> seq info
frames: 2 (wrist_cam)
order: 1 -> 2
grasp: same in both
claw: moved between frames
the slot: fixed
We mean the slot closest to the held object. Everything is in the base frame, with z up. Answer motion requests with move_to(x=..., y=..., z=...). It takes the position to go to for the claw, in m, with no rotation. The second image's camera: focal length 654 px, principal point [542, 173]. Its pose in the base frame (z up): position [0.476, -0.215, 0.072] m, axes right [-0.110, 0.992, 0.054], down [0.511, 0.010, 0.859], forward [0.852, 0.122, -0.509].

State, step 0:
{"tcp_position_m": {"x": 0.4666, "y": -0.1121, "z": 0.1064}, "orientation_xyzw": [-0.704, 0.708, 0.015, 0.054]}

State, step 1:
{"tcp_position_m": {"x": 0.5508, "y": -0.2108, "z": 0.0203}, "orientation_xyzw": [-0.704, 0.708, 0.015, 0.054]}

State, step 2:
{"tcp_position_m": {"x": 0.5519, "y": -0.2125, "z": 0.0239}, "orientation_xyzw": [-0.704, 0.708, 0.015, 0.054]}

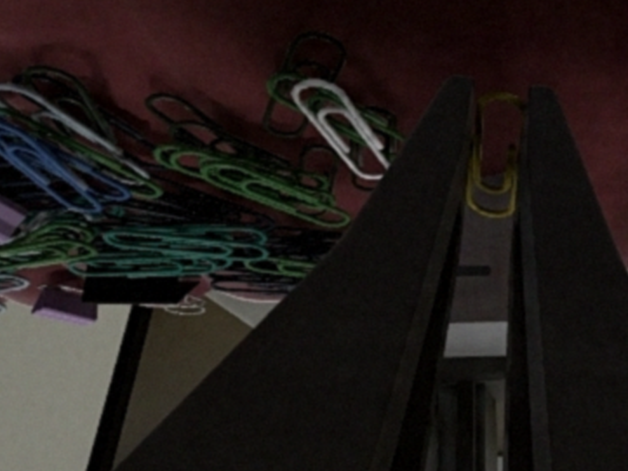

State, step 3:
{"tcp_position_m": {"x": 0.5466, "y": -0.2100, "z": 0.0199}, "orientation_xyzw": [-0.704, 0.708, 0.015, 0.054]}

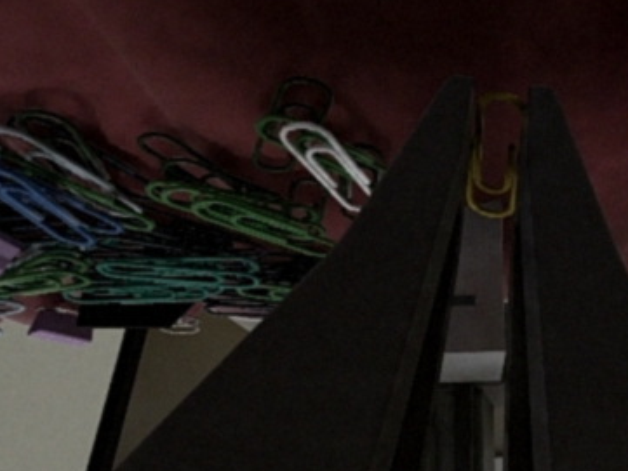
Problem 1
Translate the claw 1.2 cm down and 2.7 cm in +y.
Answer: move_to(x=0.5466, y=-0.1830, z=0.0079)
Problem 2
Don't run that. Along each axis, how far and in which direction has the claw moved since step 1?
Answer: {"x": -0.0042, "y": 0.0008, "z": -0.0004}
